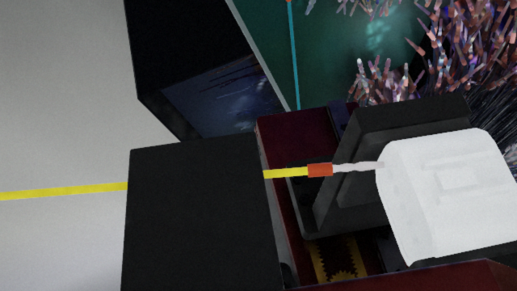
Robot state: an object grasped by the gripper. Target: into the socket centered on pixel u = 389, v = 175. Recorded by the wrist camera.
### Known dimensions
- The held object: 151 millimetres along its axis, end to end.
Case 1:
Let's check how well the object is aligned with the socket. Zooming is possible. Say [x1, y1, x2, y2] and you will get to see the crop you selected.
[270, 70, 420, 220]
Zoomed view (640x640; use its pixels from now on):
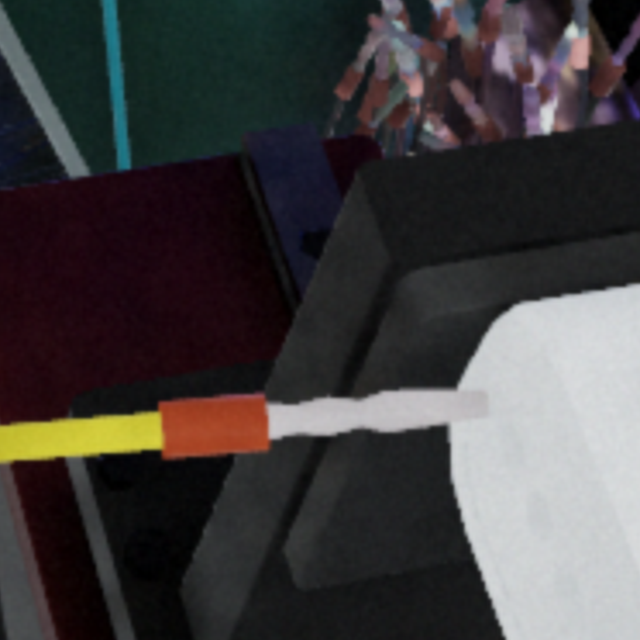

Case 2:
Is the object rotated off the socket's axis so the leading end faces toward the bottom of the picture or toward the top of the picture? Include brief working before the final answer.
Leading end at (486, 403)
20 mm back along its center line: (118, 434)
If it were straight, that would be at (133, 463)
The difference has a component of 33.0 px toward the top of the picture
At about 18.81 px/mm, that's 33.0 / 18.81 = 1.8 mm
Its rear end leans asin(1.8 / 20) = 5° that way, so its leading end points toward the bottom of the picture
=> down

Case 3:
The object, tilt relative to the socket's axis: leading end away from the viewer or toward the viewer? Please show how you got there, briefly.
If it were straight, the object would be seen about 67° from end-on
It's seen about 79° from end-on
Its rear end leans 79 - 67 = 12° away from the viewer, so its leading end points toward the viewer
=> toward

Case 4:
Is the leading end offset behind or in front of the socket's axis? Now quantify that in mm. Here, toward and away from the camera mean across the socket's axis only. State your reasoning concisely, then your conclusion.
Leading end at (486, 403), socket at (508, 451)
Gap along the axis ≈ 1.5 mm
Pushed straight in, it lands at (511, 398)
Its miss has a component of 13.2 px toward the viewer
Scale that way ≈ 7.49 px/mm
Offset = 13.2 / 7.49 = 1.8 mm
=> in front, 1.8 mm

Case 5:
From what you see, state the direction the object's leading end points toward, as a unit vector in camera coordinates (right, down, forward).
[1.00, -0.08, -0.03]
